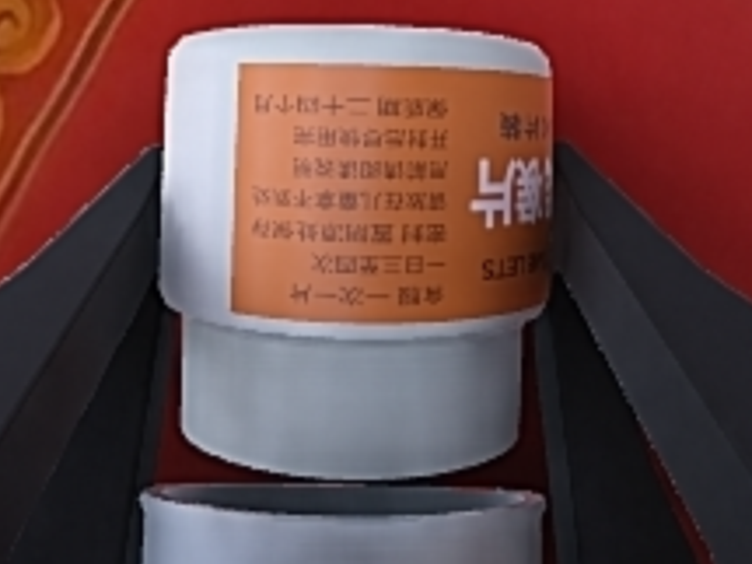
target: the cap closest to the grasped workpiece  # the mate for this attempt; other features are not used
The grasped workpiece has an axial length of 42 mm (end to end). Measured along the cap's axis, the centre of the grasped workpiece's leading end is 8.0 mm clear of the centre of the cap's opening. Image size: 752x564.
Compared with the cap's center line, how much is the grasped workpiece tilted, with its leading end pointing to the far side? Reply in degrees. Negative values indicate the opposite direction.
15
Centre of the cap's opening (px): [343, 498]
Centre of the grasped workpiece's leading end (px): [349, 427]
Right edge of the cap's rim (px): [522, 495]
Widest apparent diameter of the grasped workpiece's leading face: 336 px
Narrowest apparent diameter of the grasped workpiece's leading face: 90 px
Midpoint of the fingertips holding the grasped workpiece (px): [355, 189]
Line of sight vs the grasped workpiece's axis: 74°
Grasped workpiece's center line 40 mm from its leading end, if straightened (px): [355, 84]
